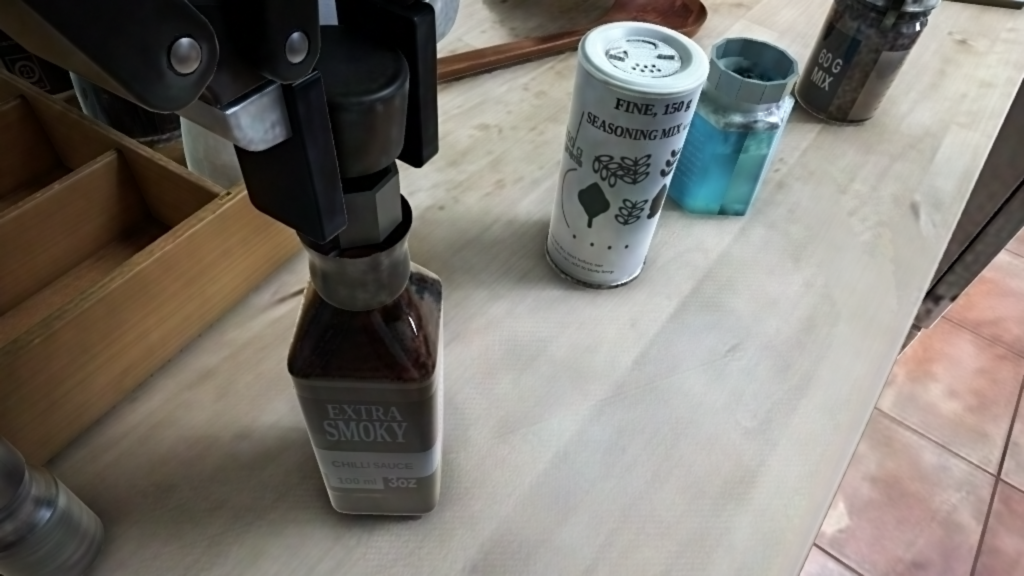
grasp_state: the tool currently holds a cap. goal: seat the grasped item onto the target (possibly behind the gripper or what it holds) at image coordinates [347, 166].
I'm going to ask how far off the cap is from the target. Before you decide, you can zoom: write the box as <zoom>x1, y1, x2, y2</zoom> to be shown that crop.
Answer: <zoom>190, 10, 450, 270</zoom>
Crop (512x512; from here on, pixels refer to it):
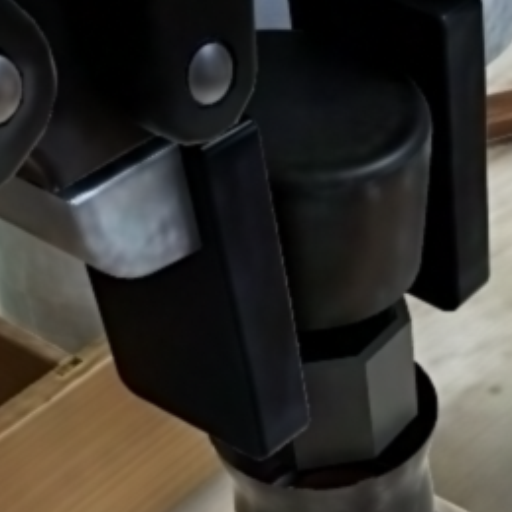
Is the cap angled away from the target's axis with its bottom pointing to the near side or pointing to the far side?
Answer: Far side
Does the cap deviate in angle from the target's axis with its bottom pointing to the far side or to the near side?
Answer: Far side
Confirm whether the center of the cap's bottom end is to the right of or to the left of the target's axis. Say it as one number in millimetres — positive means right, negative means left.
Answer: -0.3
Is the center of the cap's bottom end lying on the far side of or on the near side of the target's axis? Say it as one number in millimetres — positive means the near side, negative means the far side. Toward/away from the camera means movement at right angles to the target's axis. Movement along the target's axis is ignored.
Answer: -6.2
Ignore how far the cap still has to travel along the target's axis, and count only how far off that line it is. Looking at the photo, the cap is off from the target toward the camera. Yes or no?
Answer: No
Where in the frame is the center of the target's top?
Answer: [309, 307]
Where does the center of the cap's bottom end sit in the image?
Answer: [297, 247]
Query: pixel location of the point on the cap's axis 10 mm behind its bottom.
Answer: [293, 170]
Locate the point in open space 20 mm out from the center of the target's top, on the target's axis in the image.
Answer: [285, 145]
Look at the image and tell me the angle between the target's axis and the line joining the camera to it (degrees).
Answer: 51
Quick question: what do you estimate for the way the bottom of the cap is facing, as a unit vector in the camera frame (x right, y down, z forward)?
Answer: [-0.16, 0.62, 0.77]
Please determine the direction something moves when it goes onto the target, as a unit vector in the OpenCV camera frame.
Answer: [-0.08, 0.65, 0.76]
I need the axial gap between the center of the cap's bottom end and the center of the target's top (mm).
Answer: 3.4
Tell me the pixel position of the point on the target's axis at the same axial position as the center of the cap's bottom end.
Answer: [305, 282]
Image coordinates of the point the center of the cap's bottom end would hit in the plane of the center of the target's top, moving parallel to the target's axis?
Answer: [301, 272]
